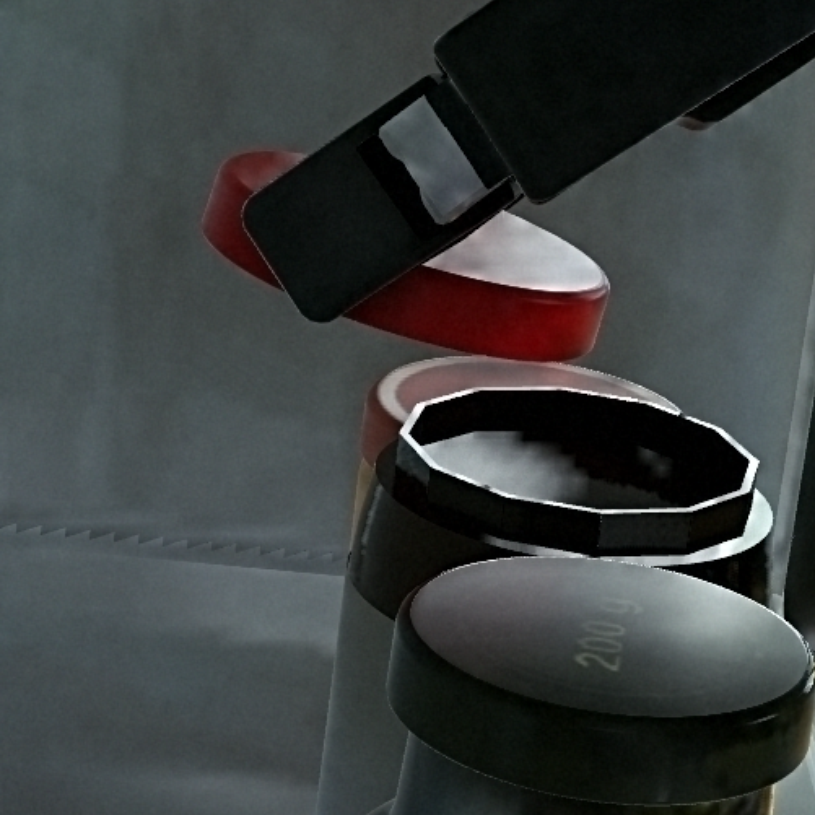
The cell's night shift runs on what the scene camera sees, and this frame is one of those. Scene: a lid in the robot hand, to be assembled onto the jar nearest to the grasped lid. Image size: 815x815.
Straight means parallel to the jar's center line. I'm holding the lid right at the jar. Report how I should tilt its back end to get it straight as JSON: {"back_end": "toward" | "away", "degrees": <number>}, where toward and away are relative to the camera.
{"back_end": "toward", "degrees": 4}
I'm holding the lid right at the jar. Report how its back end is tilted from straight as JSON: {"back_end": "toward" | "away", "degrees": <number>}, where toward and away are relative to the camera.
{"back_end": "away", "degrees": 4}
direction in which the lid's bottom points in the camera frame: [-0.30, 0.92, 0.24]
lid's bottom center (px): [397, 285]
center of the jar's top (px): [580, 446]
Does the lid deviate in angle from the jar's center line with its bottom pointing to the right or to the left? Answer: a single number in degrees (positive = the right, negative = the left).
-11
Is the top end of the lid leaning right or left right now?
Right
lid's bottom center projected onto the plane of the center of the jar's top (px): [381, 423]
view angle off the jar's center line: 71°
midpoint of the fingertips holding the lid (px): [308, 244]
